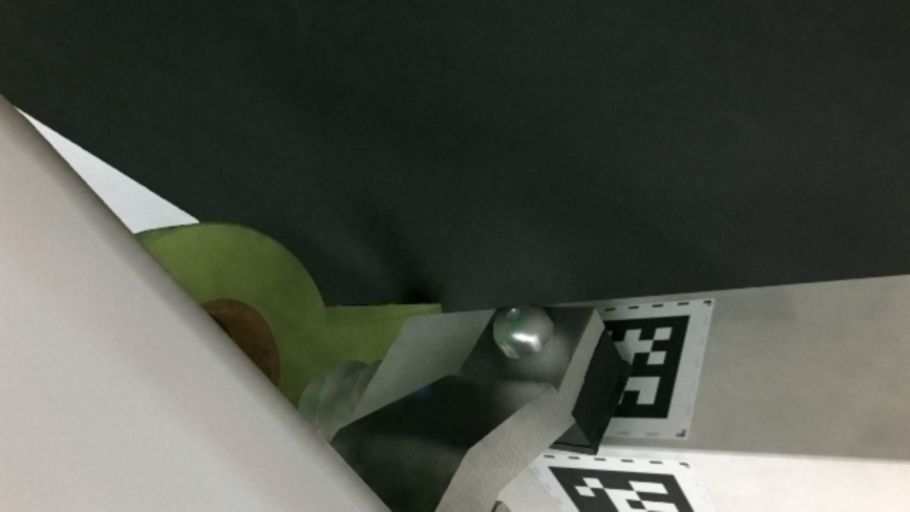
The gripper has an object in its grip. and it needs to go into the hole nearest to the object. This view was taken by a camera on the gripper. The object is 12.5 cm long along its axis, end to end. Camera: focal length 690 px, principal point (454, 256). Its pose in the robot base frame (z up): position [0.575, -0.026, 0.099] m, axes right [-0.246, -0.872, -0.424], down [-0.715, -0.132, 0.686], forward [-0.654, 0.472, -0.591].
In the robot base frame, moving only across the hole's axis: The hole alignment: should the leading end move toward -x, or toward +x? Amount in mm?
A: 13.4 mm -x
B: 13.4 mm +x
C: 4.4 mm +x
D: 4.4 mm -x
B

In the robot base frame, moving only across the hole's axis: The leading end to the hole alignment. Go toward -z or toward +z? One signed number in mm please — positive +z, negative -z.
0.2

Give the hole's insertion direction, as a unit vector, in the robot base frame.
[-0.24, 0.97, 0.00]

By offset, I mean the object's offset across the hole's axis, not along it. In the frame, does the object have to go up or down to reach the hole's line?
It has to go up in the frame.

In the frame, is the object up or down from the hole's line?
It's down from the line in the frame.

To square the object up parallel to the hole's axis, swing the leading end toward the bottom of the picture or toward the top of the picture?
Up

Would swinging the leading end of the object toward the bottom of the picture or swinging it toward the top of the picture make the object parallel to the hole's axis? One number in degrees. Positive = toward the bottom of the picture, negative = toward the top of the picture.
-4

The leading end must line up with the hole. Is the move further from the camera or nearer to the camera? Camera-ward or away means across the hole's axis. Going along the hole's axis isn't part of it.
Nearer

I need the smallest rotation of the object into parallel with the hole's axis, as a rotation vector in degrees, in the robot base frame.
[-4, -1, -2]
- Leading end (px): (329, 414)
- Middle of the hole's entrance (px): (223, 369)
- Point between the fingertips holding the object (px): (619, 411)
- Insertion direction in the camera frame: [-0.79, 0.04, 0.61]
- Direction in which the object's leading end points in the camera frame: [-0.80, 0.12, 0.59]
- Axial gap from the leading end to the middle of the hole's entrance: 26.8 mm
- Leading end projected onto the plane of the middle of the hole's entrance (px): (257, 404)
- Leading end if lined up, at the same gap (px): (294, 377)
